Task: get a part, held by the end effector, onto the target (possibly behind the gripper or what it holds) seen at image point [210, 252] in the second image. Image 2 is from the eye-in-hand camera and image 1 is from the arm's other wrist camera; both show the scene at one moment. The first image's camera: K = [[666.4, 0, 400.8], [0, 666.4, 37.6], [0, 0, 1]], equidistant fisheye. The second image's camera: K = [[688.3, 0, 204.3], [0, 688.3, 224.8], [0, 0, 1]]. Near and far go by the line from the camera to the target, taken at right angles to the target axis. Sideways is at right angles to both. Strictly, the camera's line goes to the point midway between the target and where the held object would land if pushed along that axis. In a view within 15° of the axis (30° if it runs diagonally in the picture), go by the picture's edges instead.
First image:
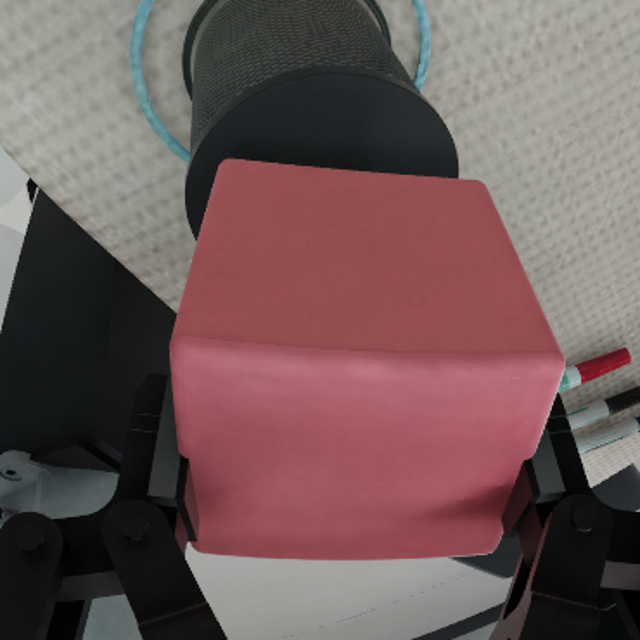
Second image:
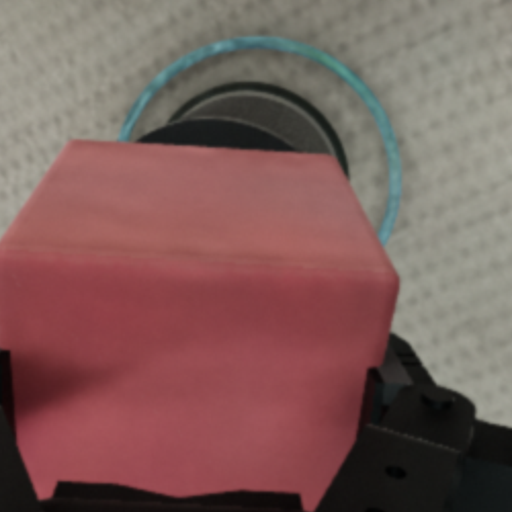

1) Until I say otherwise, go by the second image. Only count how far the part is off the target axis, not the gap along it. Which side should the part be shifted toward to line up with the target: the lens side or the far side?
the far side

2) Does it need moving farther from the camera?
Yes.

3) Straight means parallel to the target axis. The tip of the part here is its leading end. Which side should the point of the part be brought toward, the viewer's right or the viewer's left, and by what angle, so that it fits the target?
The viewer's right, 12°

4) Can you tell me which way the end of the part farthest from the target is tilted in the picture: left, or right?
Right

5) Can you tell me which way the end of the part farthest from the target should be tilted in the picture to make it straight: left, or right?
Left

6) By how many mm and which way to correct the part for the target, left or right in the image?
3.0 mm right

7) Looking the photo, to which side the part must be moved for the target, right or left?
Right
